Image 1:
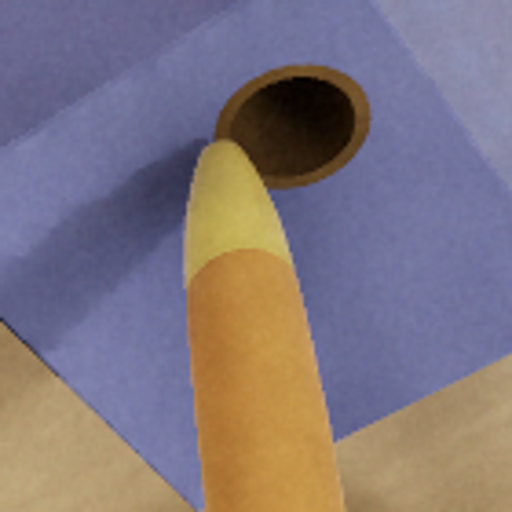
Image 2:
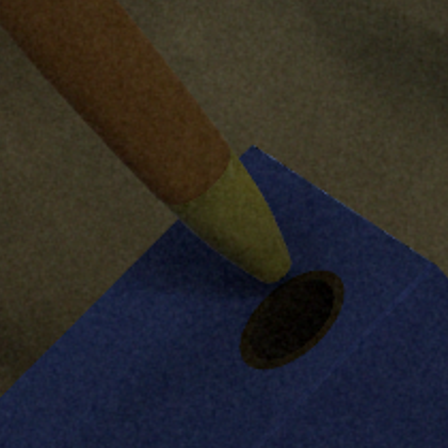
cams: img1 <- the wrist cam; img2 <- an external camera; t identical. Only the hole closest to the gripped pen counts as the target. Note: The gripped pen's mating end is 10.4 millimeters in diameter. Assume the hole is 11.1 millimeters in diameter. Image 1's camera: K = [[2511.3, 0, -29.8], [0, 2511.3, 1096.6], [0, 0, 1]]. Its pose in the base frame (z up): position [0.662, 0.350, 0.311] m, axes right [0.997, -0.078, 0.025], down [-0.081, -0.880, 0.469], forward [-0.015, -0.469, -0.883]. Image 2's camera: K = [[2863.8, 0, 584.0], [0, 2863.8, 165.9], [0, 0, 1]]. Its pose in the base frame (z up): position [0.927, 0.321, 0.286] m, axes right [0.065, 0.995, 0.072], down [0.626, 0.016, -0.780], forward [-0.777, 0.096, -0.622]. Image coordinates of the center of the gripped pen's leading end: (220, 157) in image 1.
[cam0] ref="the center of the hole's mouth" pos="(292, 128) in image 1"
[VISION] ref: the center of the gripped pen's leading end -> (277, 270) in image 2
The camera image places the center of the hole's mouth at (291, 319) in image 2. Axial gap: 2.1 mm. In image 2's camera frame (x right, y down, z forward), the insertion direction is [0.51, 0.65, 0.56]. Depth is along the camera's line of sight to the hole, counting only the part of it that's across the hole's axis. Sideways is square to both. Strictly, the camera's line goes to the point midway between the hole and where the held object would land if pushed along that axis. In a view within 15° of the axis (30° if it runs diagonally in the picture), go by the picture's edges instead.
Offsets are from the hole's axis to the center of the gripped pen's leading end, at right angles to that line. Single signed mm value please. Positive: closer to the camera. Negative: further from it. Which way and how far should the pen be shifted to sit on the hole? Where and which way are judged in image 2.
6.0

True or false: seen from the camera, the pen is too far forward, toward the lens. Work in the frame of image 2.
False

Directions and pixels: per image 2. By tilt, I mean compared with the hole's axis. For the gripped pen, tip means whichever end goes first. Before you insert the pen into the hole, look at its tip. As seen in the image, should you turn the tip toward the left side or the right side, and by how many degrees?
The right side, 2 degrees

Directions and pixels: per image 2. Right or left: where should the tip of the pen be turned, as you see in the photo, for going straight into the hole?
right
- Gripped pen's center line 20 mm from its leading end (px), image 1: (245, 323)
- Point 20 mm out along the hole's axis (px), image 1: (321, 299)
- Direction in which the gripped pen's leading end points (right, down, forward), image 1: [-0.06, -0.87, 0.48]
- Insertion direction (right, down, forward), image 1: [-0.07, -0.89, 0.45]
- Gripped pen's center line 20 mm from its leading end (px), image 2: (174, 148)
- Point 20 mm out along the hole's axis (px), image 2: (182, 201)
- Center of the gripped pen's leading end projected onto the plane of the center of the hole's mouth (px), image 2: (288, 282)
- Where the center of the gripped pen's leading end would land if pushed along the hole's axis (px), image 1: (218, 140)

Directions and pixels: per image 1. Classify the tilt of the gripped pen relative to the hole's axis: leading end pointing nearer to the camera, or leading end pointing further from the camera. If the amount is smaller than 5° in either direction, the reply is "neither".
neither

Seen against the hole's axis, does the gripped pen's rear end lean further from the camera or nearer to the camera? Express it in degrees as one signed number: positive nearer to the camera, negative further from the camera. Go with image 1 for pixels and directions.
2
